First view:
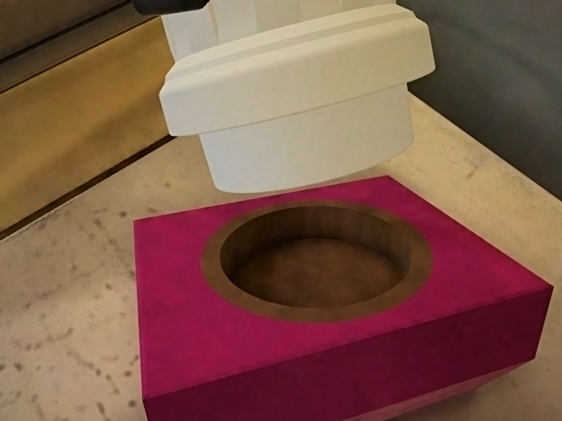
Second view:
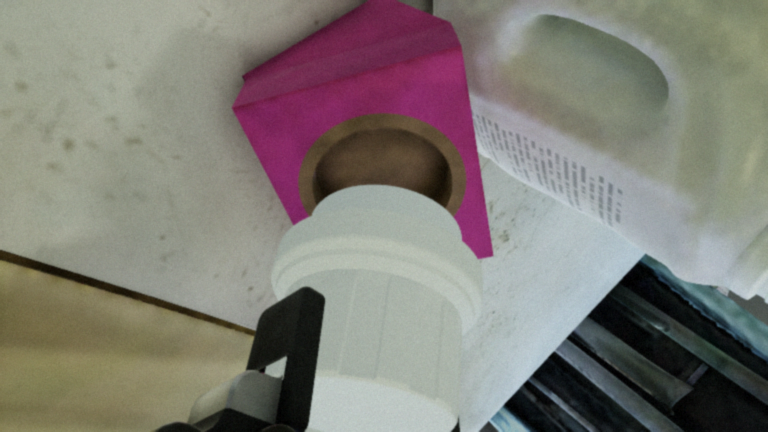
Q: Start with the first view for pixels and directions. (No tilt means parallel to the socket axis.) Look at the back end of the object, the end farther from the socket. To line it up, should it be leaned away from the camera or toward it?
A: Toward it
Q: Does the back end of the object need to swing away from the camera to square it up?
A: No
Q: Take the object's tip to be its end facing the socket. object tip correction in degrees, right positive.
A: -11.4
